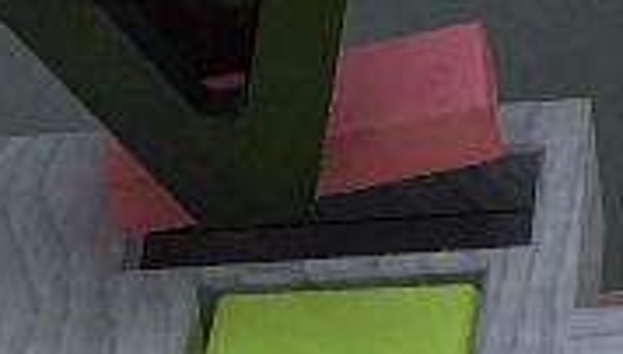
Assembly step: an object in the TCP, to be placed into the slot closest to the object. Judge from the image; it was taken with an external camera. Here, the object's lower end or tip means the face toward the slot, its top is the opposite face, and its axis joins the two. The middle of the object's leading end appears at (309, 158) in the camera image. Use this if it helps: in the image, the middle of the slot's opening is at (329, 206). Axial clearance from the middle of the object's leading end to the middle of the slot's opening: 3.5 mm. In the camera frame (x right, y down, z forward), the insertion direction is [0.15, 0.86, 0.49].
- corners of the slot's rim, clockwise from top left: (133, 170), (542, 143), (533, 244), (113, 270)
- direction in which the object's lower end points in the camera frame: [0.26, 0.83, 0.49]
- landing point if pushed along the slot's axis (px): (313, 185)
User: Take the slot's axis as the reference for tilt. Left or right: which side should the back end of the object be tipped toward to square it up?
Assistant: Right
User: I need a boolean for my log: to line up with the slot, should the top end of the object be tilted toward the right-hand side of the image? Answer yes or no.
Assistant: yes
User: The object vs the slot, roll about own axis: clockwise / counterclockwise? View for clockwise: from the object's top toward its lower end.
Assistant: counterclockwise
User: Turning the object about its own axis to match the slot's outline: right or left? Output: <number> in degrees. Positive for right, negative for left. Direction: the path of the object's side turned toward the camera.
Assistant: -5.6
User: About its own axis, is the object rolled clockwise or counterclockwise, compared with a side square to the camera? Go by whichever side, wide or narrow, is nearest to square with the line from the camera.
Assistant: clockwise
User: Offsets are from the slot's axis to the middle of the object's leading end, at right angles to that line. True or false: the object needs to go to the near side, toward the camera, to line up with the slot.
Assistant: True
